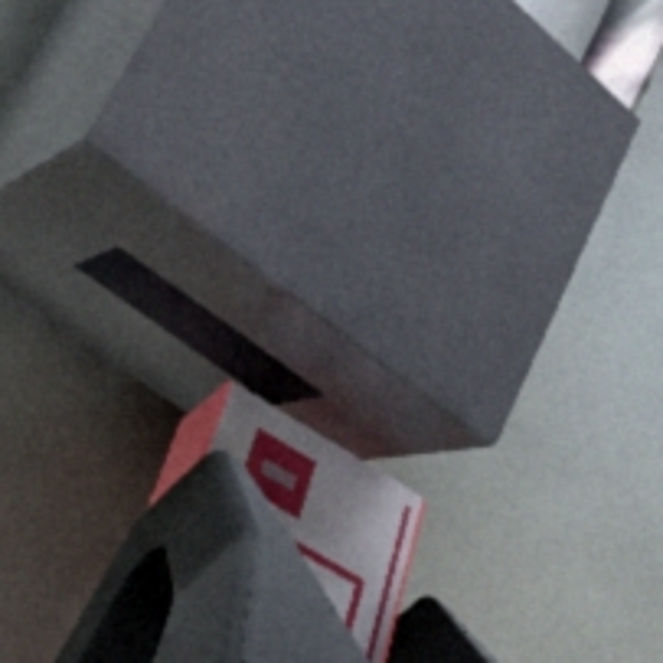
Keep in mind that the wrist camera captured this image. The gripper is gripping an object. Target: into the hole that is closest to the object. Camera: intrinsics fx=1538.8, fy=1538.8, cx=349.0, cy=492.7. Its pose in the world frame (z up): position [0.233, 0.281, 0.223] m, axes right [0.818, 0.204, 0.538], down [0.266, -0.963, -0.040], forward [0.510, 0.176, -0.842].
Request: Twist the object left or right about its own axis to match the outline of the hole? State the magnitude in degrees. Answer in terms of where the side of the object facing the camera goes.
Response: right, 7°
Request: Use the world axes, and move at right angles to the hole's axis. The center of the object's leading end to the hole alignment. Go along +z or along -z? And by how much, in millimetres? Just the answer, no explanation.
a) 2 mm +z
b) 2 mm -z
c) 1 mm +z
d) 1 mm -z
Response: a
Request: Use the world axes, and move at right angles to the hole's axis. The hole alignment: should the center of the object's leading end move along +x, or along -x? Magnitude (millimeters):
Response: -x, 20 mm
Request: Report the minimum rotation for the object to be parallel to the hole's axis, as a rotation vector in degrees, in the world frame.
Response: [17, -5, 1]
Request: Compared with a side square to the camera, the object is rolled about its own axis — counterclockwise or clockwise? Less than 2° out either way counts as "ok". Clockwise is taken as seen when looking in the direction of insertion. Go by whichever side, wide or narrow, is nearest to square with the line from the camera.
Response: clockwise
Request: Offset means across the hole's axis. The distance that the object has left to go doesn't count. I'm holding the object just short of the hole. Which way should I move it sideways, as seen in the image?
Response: Left.
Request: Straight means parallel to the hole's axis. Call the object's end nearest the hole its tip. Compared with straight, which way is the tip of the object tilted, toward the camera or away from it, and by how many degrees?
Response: Away from the camera, 17°
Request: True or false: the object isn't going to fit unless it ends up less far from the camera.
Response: True
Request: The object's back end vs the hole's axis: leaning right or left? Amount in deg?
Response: right, 6°
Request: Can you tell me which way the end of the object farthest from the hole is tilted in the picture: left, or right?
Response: Right
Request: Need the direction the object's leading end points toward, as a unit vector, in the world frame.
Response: [0.26, 0.91, -0.31]
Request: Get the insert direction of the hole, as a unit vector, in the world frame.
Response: [0.26, 0.97, 0.00]
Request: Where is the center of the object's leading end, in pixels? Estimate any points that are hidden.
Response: (304, 459)
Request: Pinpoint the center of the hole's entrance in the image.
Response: (201, 331)
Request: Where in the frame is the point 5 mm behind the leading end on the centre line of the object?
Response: (294, 491)
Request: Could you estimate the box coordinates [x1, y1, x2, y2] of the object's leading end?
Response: [181, 378, 427, 532]
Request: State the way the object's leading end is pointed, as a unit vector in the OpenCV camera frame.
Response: [0.23, -0.80, 0.55]
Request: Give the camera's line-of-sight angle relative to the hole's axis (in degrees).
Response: 69°
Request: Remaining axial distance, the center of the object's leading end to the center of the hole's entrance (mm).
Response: 5 mm
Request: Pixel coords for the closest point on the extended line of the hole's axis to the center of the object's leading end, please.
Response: (181, 367)
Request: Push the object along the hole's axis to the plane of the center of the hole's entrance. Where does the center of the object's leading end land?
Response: (322, 423)
